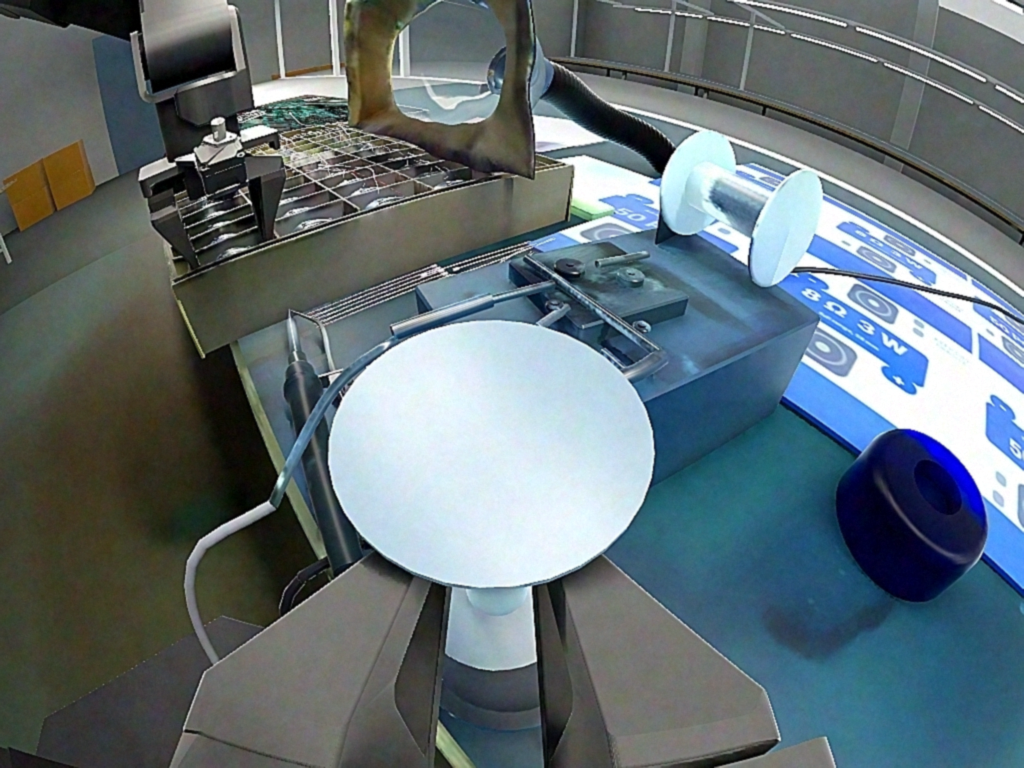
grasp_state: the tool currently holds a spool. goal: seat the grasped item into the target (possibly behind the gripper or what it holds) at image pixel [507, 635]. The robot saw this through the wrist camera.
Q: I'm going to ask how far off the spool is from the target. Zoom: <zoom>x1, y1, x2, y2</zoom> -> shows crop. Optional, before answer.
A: <zoom>260, 280, 740, 760</zoom>
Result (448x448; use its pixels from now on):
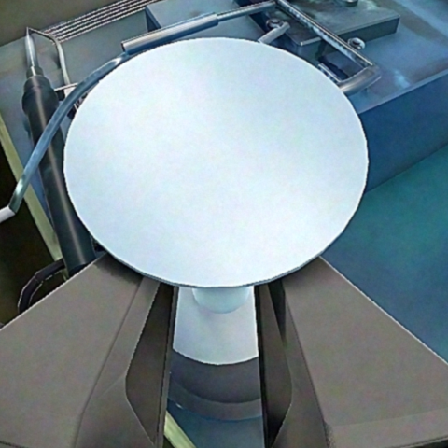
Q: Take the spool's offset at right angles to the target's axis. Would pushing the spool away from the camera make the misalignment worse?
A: Yes
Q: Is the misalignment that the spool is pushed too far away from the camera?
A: Yes
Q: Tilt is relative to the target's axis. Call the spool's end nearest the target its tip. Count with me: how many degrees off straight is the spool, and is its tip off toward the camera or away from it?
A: 5 degrees, away from the camera.
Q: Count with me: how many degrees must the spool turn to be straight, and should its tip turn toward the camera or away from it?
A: 5 degrees, toward the camera.
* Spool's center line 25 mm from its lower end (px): (220, 264)
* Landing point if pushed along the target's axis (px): (220, 318)
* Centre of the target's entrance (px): (230, 331)
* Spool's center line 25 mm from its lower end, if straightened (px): (221, 258)
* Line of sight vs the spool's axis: 17°
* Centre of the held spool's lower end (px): (221, 288)
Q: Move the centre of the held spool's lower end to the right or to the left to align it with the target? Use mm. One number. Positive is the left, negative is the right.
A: -4.5
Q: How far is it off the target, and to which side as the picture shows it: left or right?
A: 4.5 mm to the left
